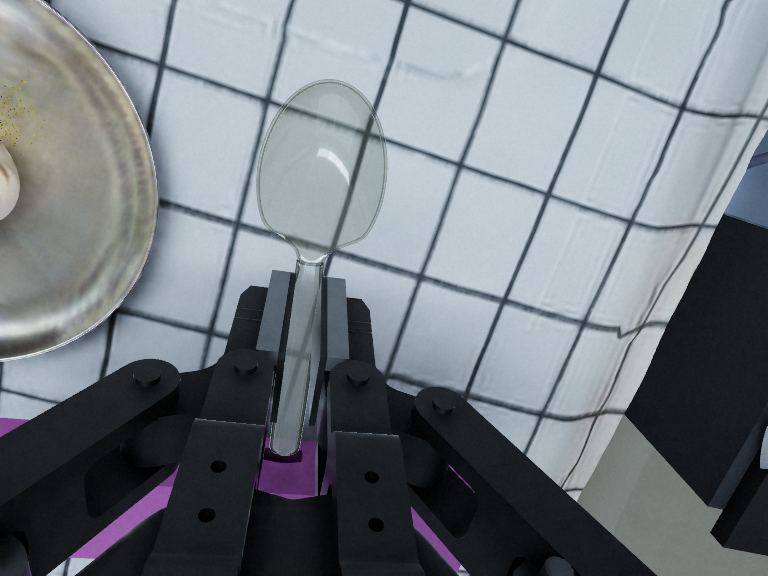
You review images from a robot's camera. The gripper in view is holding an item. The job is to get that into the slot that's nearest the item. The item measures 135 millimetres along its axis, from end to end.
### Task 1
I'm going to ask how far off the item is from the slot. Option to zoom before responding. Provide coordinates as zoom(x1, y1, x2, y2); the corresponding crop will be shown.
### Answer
zoom(240, 390, 350, 500)
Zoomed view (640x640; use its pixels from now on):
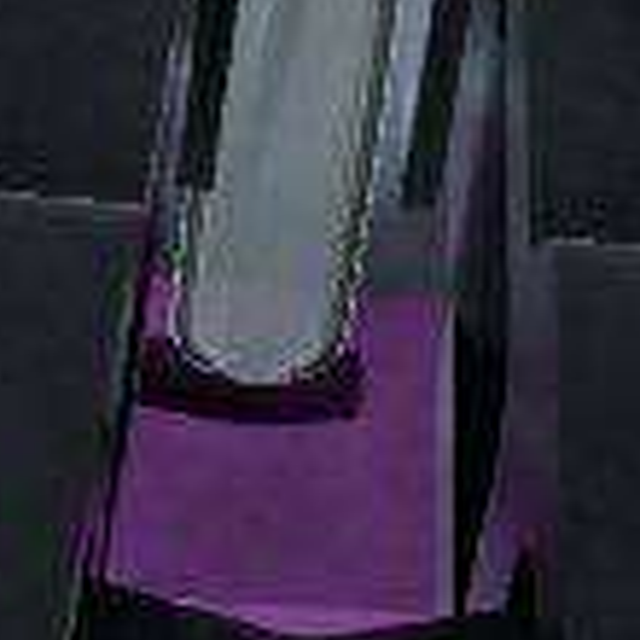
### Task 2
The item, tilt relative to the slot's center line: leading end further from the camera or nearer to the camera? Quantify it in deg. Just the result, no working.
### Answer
0.7° further
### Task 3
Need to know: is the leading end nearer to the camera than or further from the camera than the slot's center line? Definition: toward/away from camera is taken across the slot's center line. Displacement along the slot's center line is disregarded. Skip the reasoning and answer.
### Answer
nearer
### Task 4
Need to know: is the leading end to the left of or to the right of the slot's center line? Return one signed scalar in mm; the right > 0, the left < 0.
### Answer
0.3
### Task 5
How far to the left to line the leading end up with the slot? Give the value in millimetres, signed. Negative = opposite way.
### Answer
0.3
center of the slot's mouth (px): (247, 382)
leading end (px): (253, 379)
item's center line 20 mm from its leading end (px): (281, 167)
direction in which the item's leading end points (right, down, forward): [-0.18, 0.78, 0.60]
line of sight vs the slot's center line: 36.5°
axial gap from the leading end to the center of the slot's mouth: 3.4 mm
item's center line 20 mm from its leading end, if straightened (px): (282, 164)
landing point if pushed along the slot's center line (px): (248, 412)
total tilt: 0.7°
